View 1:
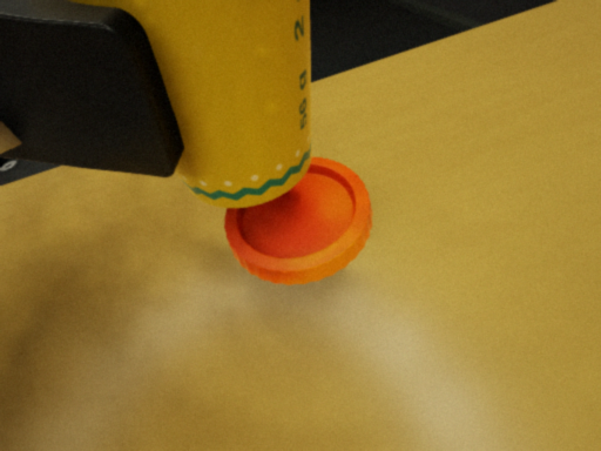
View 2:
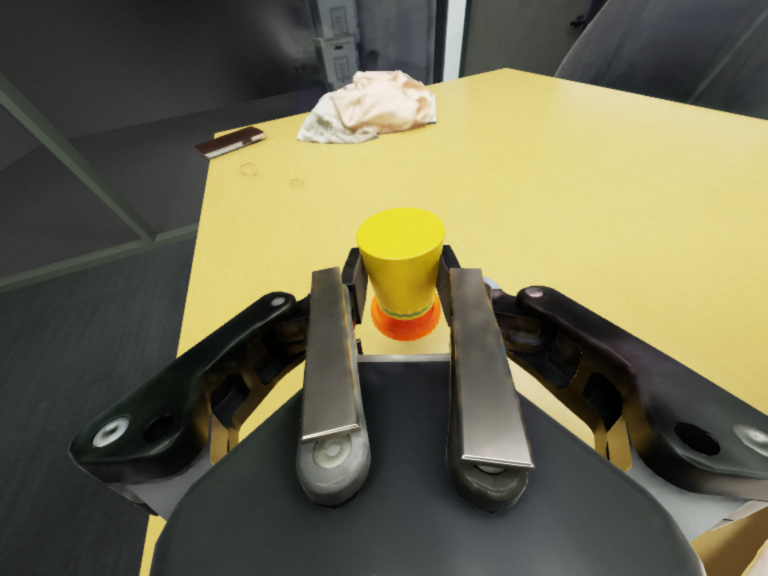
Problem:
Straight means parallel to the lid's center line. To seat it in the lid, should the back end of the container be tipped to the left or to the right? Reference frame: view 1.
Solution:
left
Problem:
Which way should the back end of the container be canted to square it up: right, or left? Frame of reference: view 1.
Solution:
It should be canted left.
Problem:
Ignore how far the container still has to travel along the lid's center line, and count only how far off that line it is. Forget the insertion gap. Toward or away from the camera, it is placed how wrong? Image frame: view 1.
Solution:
Too far away from the camera
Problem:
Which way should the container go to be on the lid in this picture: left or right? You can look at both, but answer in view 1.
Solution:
right
